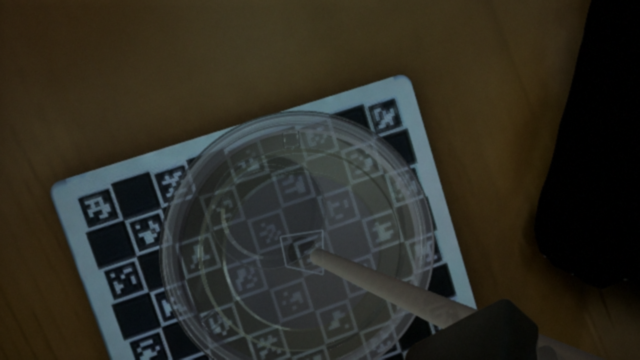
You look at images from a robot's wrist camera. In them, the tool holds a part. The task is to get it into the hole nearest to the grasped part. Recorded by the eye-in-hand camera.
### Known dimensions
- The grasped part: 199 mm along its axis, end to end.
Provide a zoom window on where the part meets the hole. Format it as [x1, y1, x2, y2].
[290, 190, 390, 290]
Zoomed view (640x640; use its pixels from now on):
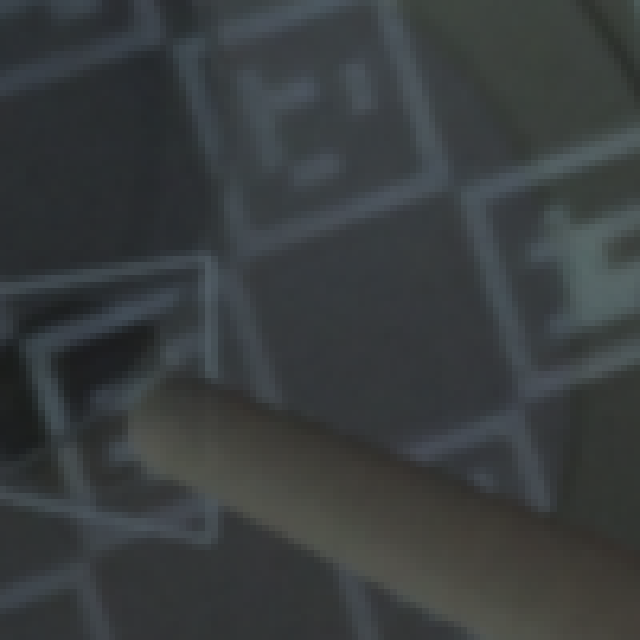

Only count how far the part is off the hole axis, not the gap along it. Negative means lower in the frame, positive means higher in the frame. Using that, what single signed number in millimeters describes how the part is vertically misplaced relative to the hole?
-1.3 mm

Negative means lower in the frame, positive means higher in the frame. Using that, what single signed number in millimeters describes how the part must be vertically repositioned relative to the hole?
+1.3 mm

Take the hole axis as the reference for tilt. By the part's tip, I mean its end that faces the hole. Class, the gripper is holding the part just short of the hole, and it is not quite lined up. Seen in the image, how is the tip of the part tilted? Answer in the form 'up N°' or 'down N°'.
down 4°

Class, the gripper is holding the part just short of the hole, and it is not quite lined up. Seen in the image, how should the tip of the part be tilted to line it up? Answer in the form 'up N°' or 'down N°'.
up 4°

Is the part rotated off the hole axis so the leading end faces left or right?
Left

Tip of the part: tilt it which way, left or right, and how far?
4° to the right

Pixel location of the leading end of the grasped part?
(180, 425)

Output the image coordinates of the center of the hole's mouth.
(112, 395)

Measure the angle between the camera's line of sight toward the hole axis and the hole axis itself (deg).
13°

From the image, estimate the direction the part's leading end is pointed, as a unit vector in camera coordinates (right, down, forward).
[-0.23, 0.01, 0.97]

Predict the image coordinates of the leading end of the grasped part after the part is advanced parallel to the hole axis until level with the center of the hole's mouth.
(173, 417)
